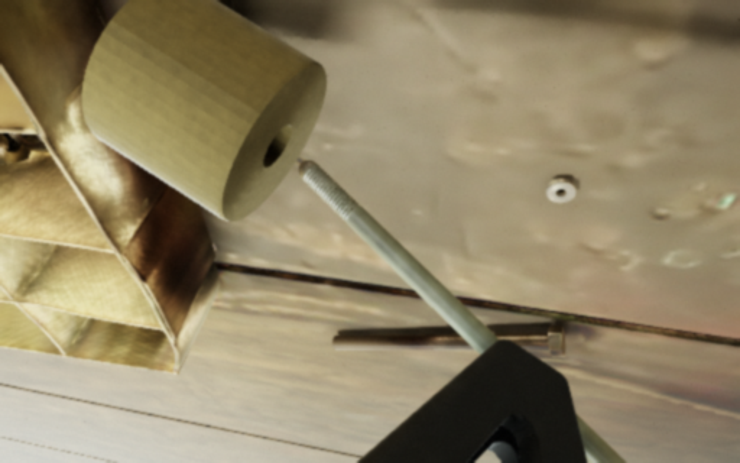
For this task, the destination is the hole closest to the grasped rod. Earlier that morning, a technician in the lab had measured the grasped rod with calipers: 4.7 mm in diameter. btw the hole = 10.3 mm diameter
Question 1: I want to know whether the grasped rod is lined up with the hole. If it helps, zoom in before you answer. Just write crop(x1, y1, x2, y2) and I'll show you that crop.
crop(210, 70, 390, 250)
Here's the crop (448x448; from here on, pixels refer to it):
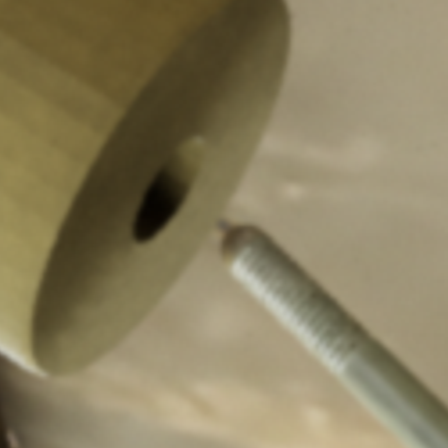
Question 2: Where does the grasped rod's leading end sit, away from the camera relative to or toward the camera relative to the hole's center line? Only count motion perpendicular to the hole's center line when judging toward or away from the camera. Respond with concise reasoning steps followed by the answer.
Leading end at (230, 235), hole at (169, 190)
Gap along the axis ≈ 5.5 mm
Pushed straight in, it lands at (178, 202)
Its miss has a component of 13.5 px away from the camera
Scale that way ≈ 3.49 px/mm
Offset = 13.5 / 3.49 = 3.9 mm
=> away
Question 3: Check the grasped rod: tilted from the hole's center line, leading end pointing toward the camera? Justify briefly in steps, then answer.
If it were straight, the grasped rod would be seen about 76° from end-on
It's seen about 67° from end-on
Its back end leans 76 - 67 = 9° toward the camera, so its leading end points away from the camera
=> no
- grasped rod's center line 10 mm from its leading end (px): (309, 312)
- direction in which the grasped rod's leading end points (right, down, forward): [-0.70, -0.68, 0.22]
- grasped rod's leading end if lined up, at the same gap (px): (223, 224)
